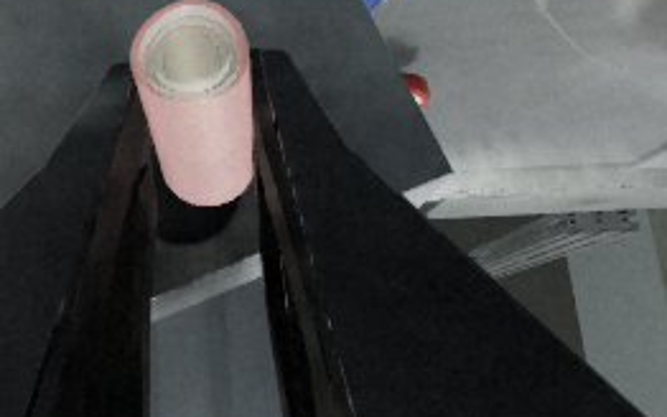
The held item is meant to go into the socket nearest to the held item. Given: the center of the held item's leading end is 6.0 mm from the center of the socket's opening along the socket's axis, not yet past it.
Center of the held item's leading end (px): (208, 162)
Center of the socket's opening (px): (184, 189)
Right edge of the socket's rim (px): (240, 188)
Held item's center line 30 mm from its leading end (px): (192, 69)
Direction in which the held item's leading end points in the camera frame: [0.09, 0.48, 0.87]
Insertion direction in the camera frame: [0.08, 0.32, 0.94]
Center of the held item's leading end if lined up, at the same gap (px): (181, 181)
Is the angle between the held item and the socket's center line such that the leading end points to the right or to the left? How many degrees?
Right, 1°
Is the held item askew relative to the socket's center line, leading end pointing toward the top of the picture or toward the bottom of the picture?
Down
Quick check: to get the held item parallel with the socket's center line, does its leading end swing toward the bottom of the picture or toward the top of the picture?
Up
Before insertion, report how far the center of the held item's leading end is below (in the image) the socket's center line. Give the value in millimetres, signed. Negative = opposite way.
-3.0
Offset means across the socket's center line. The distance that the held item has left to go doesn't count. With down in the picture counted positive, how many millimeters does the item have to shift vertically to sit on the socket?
3.0 mm
